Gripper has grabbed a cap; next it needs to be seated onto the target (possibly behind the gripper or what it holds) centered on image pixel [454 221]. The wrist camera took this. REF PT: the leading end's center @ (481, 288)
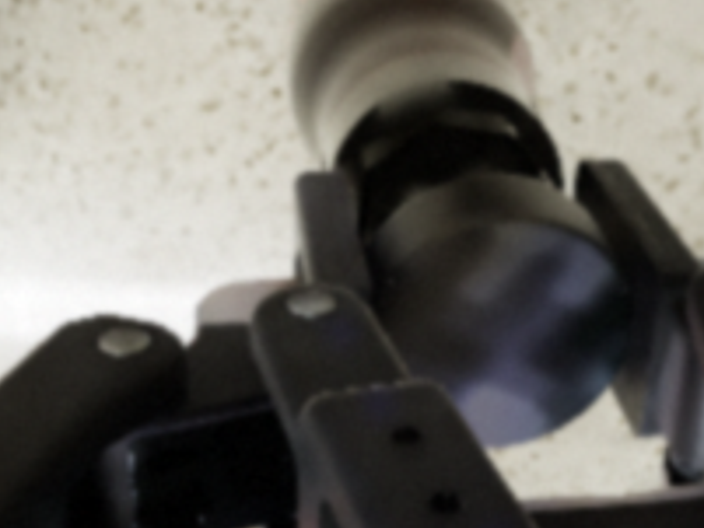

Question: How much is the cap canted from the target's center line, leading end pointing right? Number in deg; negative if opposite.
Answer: -1
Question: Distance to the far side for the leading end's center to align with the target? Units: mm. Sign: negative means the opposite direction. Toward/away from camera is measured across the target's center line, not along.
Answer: -6
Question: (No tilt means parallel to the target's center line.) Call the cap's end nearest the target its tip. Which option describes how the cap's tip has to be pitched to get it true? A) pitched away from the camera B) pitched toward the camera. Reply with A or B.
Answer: A
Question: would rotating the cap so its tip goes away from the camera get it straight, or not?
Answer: yes
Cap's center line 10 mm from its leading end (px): (497, 332)
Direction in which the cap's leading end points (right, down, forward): [-0.03, -0.40, 0.91]
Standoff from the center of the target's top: 9 mm
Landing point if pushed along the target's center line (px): (472, 260)
